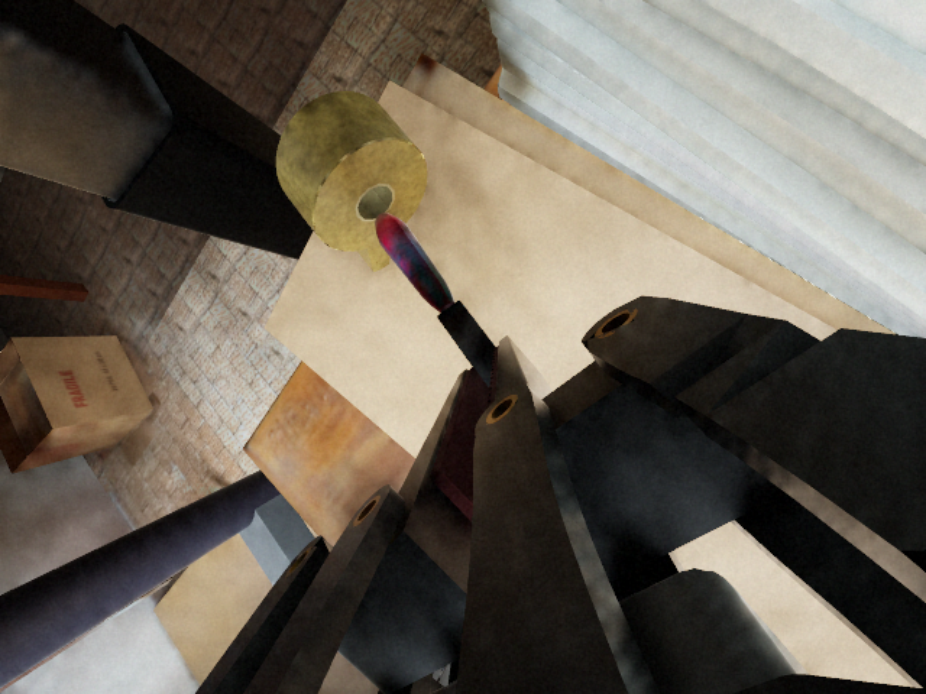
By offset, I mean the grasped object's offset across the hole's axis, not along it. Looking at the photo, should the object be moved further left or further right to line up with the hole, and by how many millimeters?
Further right, 2.6 mm
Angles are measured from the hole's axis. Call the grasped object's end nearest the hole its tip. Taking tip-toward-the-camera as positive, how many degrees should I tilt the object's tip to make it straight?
10 degrees
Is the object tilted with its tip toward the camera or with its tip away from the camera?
It's tilted 10° with its tip away from the camera.
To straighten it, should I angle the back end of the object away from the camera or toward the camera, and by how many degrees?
Away from the camera, 10 degrees
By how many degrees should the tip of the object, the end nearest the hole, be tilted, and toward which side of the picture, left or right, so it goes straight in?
2° to the left
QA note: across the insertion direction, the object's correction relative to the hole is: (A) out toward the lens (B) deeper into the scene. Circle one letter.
A
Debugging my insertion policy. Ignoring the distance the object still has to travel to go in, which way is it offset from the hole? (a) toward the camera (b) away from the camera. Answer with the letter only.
b
